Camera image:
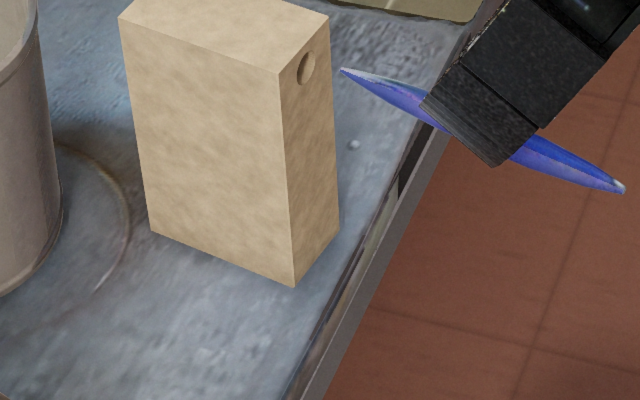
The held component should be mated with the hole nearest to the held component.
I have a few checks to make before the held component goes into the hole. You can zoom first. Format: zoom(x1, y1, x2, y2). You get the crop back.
zoom(250, 0, 450, 200)
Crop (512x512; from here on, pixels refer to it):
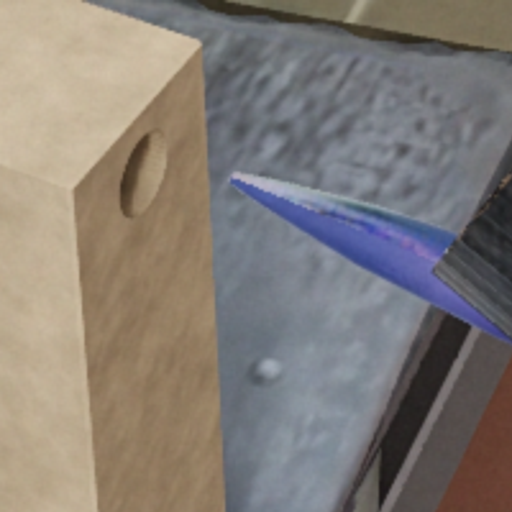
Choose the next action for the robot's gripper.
Tilt the held component's tail end 4° toward the top of the picture and 7° toward the viewer, pivoting on its leading end. Shift the held component 2.8 mm toward the bottom of the picture and 1.0 mm away from the viewer. Then guide it straight in.
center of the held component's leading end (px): (231, 177)
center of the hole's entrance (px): (143, 173)
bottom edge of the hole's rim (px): (128, 218)
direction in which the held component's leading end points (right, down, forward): [-0.88, -0.40, 0.27]
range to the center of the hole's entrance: 50.8 cm
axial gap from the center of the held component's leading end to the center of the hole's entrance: 10.5 mm
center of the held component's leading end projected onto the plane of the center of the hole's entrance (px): (148, 148)
